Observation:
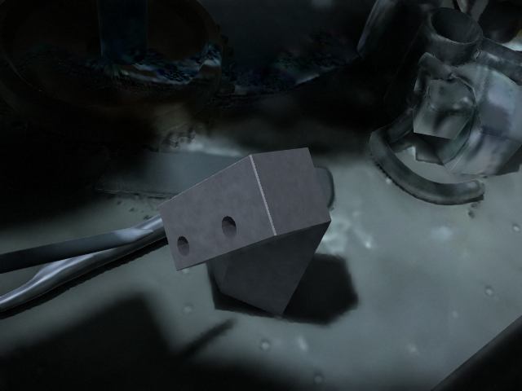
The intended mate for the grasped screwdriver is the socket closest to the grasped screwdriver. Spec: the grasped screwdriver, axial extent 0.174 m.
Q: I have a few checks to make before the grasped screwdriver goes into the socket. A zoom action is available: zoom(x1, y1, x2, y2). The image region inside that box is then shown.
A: zoom(60, 120, 280, 340)
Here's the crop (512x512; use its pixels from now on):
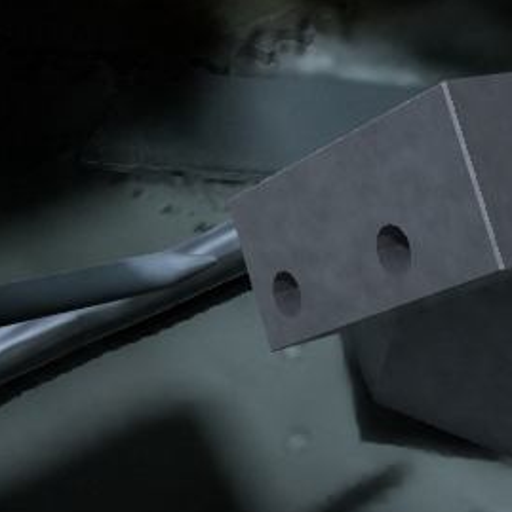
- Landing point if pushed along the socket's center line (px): (367, 226)

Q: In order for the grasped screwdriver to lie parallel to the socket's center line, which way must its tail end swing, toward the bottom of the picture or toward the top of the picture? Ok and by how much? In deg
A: 0°
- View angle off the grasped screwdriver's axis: 59°
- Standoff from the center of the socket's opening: 27.3 mm
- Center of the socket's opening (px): (393, 250)
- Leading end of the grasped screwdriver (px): (214, 260)
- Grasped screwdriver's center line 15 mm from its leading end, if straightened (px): (115, 281)

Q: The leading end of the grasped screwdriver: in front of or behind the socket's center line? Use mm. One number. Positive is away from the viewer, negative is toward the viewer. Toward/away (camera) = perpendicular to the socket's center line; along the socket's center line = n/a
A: 4.8
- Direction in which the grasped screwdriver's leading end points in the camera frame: [0.72, -0.14, 0.68]
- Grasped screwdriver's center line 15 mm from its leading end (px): (115, 281)
